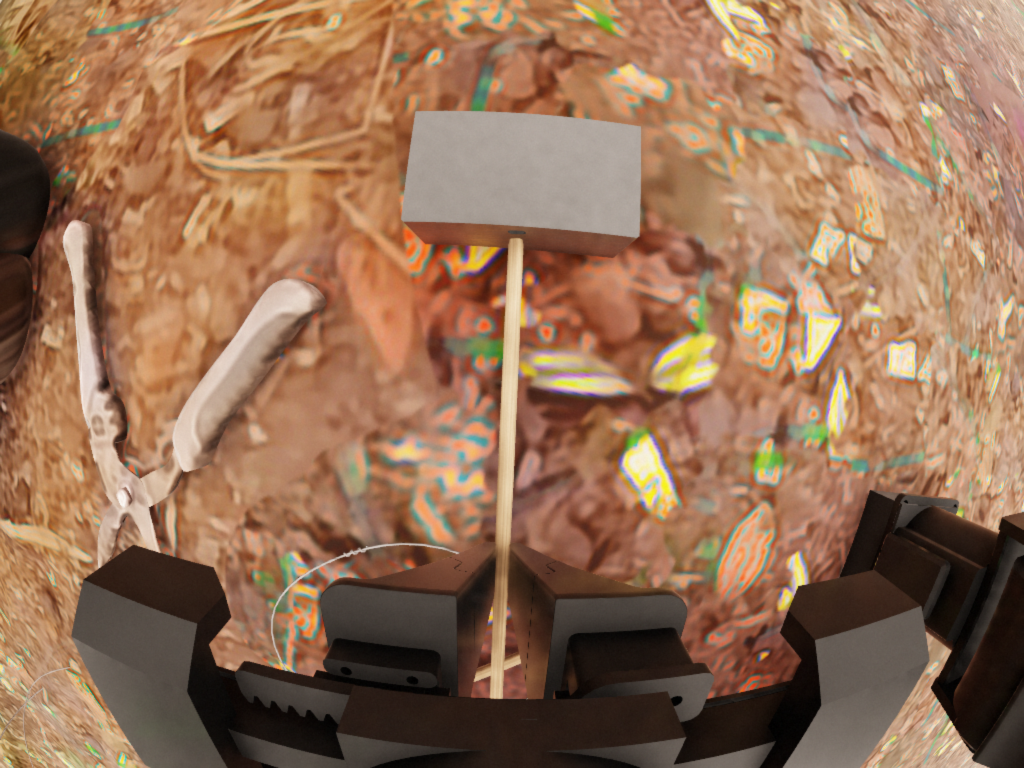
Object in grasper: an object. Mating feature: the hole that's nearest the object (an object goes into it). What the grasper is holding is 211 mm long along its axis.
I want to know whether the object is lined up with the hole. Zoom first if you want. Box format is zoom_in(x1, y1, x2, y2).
zoom_in(460, 210, 560, 310)
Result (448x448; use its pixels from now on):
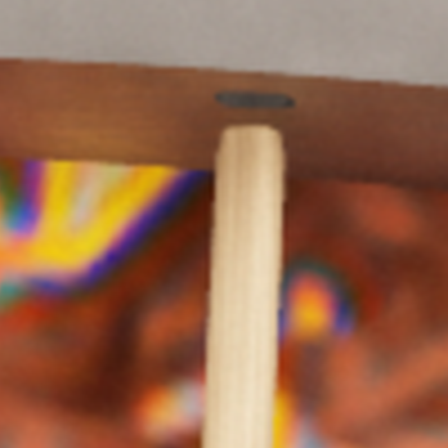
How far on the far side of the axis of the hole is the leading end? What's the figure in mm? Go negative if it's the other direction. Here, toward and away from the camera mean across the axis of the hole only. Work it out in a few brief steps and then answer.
Leading end at (251, 134), hole at (255, 100)
Gap along the axis ≈ 0.8 mm
Pushed straight in, it lands at (252, 123)
Its miss has a component of 23.8 px away from the camera
Scale that way ≈ 3.05 px/mm
Offset = 23.8 / 3.05 = 7.8 mm
Answer: 7.8
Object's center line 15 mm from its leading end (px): (243, 323)
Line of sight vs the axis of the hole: 76°
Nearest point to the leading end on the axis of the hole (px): (254, 111)
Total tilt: 6°
